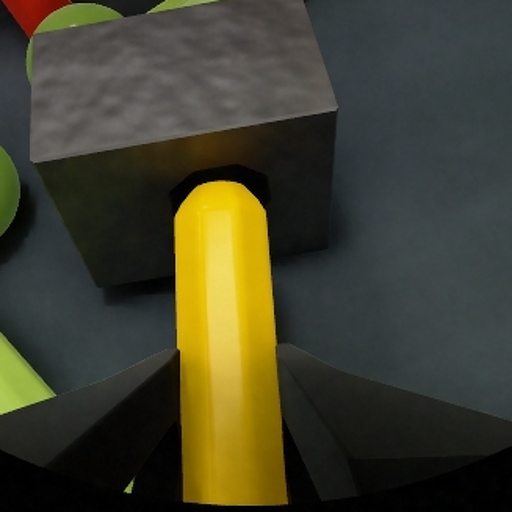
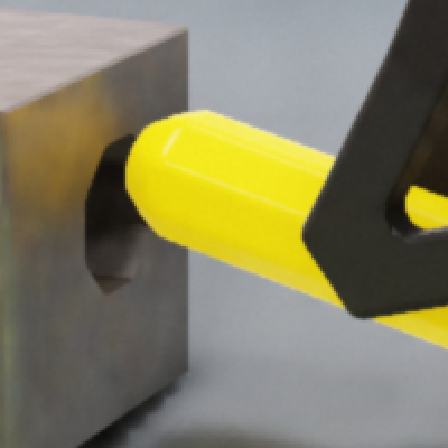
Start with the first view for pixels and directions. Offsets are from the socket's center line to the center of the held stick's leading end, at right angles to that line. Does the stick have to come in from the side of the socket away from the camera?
No

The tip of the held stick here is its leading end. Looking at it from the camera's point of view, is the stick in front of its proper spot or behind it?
front

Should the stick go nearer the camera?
No

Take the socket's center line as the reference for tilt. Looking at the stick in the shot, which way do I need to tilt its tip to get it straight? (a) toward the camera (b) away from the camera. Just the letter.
b

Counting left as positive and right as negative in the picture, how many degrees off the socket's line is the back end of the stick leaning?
7°

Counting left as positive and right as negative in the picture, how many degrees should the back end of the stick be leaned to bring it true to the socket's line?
-7°

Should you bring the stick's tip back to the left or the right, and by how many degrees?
The left, 7°
